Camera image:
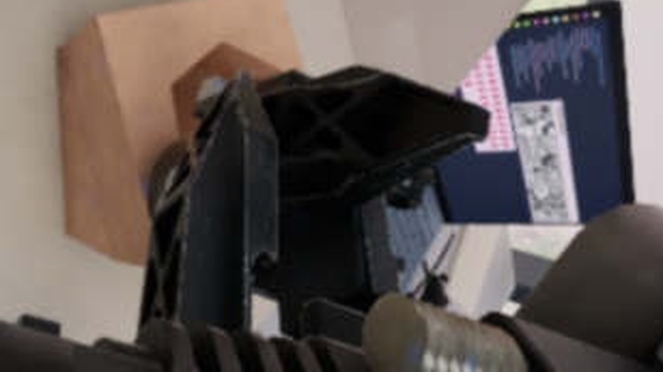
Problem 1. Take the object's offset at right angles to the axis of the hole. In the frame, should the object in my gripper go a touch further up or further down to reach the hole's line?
up
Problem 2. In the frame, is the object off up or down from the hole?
down
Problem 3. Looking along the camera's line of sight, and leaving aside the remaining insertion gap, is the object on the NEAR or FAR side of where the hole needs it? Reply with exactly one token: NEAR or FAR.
NEAR
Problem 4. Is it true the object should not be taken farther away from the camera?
No
